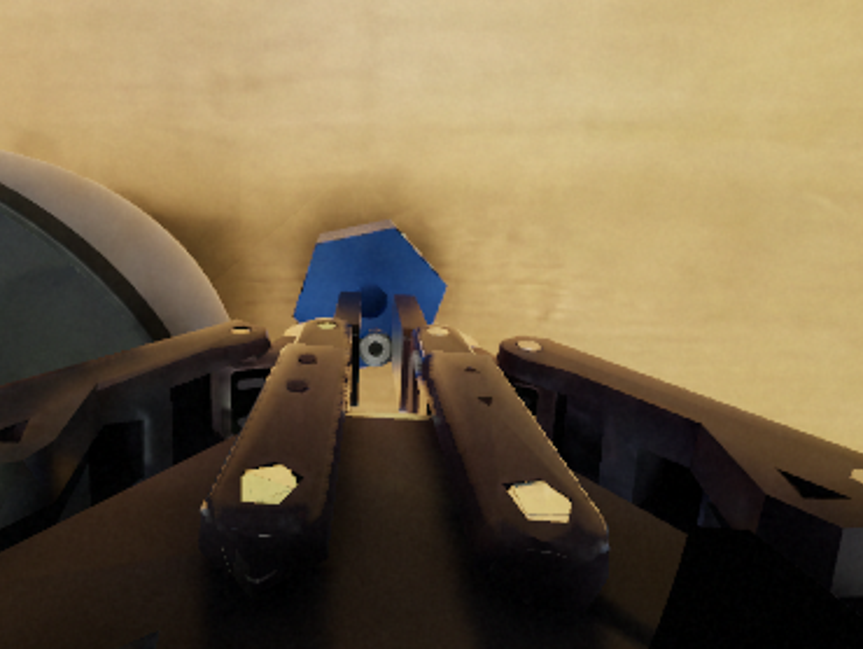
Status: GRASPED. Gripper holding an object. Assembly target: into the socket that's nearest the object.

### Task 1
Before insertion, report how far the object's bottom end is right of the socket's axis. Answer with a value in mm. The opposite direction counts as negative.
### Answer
0.1
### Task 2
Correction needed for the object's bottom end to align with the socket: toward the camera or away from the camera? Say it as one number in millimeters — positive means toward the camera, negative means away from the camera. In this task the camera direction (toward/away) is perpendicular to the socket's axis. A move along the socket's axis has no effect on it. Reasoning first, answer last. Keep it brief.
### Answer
Leading end at x=375, y=344, socket at x=369, y=301
Gap along the axis ≈ 16.4 mm
Pushed straight in, it lands at x=373, y=326
Its miss has a component of 24.7 px away from the camera
Scale that way ≈ 2.55 px/mm
Offset = 24.7 / 2.55 = 9.7 mm
Answer: 9.7
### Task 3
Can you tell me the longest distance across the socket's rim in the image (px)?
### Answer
36 px
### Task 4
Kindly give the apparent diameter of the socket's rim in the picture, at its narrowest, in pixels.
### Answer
34 px
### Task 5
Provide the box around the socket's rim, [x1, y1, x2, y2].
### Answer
[351, 284, 387, 318]
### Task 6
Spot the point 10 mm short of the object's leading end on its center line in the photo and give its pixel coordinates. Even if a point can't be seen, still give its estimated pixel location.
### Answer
x=376, y=349
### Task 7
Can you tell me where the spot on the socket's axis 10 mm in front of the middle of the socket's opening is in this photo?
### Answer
x=370, y=310
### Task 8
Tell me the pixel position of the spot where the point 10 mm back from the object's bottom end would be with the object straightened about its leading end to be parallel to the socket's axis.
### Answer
x=377, y=357
